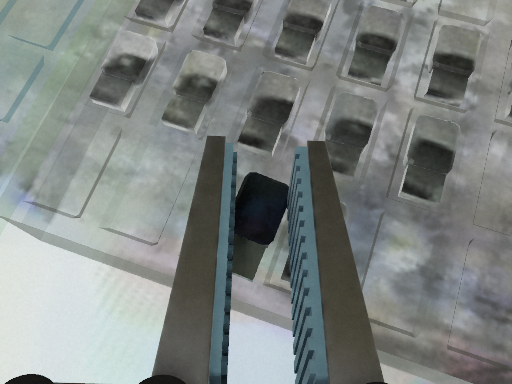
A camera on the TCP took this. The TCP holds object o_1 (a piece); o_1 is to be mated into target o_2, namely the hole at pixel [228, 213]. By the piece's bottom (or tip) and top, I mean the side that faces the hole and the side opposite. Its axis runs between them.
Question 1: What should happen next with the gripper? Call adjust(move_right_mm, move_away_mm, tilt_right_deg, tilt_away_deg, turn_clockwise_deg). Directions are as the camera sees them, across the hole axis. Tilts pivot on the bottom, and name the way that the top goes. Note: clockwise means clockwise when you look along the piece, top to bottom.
adjust(-6.0, 8.5, -3, 5, -2)

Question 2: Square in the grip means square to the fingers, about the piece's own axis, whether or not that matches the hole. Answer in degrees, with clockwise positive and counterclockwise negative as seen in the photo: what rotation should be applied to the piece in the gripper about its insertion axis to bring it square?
-20°
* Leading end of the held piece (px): [251, 228]
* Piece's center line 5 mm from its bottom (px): [252, 224]
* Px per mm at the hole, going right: 3.2
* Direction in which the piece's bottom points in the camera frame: [-0.03, 0.29, 0.96]
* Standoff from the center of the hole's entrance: 7.7 mm
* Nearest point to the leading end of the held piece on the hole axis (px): [226, 205]
